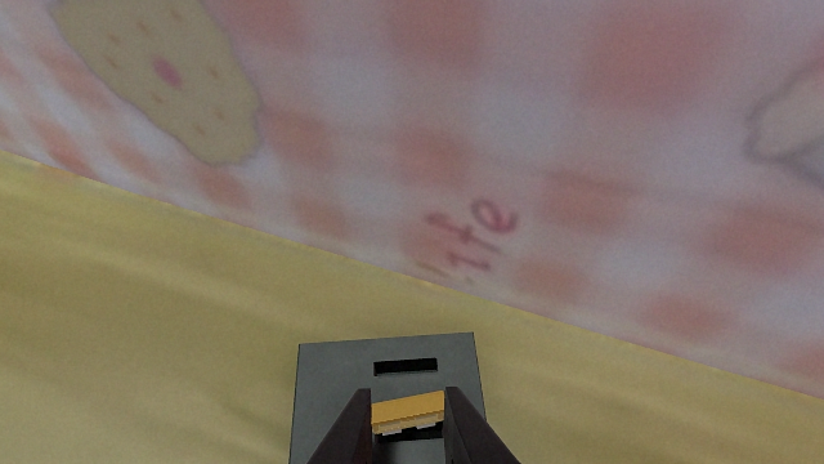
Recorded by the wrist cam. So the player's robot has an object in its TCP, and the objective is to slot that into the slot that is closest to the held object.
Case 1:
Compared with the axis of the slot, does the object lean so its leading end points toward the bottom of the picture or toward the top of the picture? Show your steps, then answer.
Leading end at [409, 429]
10 mm back along its center line: [407, 417]
If it were straight, that would be at [407, 420]
The difference has a component of 2.5 px toward the top of the picture
At about 4.32 px/mm, that's 2.5 / 4.32 = 0.6 mm
Its back end leans asin(0.6 / 10) = 3° that way, so its leading end points toward the bottom of the picture
Answer: down
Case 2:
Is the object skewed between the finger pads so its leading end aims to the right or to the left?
right
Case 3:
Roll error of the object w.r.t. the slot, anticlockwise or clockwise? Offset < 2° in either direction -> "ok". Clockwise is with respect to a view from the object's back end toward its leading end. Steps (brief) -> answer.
Across its leading end, its midline runs from [382, 434] to [435, 424]
Matched to the slot, that would run from [382, 431] to [435, 427]
So it's rolled about 7° anticlockwise
Answer: anticlockwise
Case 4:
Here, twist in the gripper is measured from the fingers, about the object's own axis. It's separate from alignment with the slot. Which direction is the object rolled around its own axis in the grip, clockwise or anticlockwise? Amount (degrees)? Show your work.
Across its leading end, its midline runs from [382, 434] to [435, 424]
Square in the fingers, that would run from [382, 430] to [435, 428]
So it's rolled about 9° anticlockwise
Answer: 9° anticlockwise
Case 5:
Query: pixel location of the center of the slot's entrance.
[409, 432]
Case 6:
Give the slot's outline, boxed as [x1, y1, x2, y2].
[374, 421, 444, 443]
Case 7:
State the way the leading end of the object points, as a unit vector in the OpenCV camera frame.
[0.03, 0.63, 0.78]
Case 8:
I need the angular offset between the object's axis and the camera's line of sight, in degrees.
15
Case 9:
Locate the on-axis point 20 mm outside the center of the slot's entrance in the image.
[406, 413]
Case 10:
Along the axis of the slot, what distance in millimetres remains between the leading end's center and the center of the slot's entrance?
Hard to tell from nearly end-on: about 3 to 18 mm. A look from the side would help.
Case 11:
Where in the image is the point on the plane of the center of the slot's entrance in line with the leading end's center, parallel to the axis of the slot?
[409, 434]
